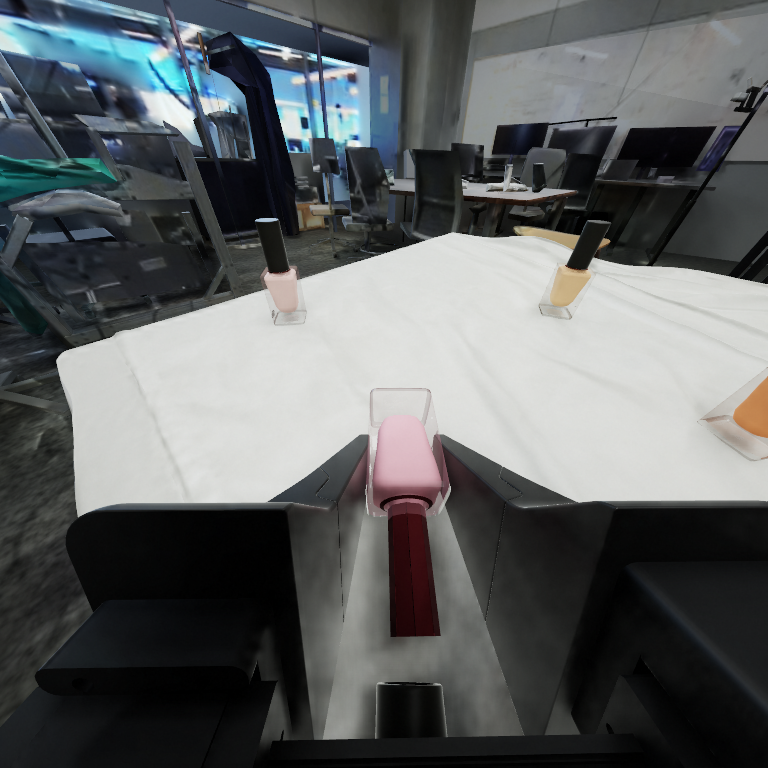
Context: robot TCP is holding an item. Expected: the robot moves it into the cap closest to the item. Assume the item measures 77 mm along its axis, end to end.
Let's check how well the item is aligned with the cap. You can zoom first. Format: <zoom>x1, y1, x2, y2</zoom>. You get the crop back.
<zoom>250, 450, 520, 720</zoom>
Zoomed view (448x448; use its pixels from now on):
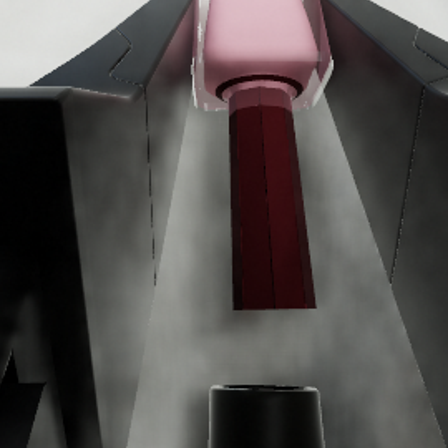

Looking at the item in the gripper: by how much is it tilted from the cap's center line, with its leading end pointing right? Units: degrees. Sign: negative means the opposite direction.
1

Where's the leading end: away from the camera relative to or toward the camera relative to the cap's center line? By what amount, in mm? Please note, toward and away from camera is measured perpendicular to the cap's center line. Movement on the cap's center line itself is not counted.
Hard to tell from this view: somewhere between 17.0 mm toward and 6.0 mm away. A closer look or another angle would help.

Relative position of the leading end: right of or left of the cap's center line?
right

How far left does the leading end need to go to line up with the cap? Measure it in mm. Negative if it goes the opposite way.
2.2

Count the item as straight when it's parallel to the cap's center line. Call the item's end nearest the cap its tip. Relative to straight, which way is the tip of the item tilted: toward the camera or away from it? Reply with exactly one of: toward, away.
away

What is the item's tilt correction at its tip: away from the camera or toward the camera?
The tip needs 3° toward the camera.

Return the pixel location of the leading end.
(274, 309)

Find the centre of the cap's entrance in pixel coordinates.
(264, 387)

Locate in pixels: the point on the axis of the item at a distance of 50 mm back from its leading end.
(253, 12)

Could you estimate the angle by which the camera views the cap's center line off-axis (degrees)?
88 degrees

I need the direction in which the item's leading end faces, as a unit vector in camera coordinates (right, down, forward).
[0.01, 0.71, -0.71]

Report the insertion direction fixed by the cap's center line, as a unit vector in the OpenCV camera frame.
[-0.01, 0.67, -0.75]

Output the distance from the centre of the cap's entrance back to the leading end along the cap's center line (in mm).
8.1 mm

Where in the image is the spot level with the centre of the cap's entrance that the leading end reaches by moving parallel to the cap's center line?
(279, 391)

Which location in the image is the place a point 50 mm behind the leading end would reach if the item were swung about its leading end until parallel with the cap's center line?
(257, 18)
